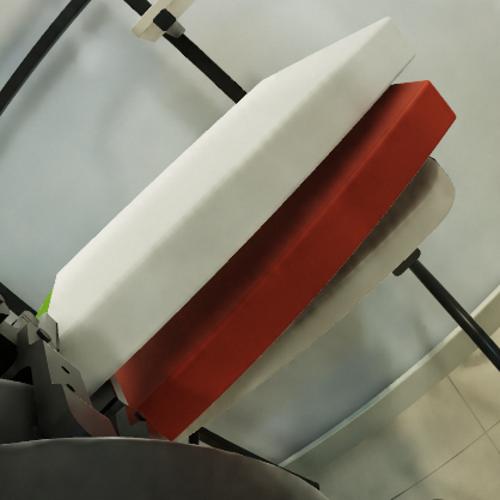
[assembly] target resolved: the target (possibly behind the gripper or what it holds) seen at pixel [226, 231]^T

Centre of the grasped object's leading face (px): [218, 201]
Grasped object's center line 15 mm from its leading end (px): [199, 179]
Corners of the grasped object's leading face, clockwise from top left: [80, 299], [282, 103], [418, 54], [83, 404]
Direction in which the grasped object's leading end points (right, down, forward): [0.64, 0.74, 0.21]
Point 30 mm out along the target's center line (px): [184, 194]
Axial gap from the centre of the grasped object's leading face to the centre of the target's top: 14.3 mm
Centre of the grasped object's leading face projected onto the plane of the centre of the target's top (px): [237, 218]
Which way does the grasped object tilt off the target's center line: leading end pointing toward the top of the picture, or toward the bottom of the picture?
Down
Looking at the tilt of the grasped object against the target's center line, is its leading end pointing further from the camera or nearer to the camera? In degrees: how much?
0 degrees
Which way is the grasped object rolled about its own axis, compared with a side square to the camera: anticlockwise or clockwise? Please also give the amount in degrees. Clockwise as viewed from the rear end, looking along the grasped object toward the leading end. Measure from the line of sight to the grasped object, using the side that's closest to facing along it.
11 degrees anticlockwise
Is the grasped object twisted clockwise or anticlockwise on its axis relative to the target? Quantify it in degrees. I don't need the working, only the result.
11 degrees anticlockwise
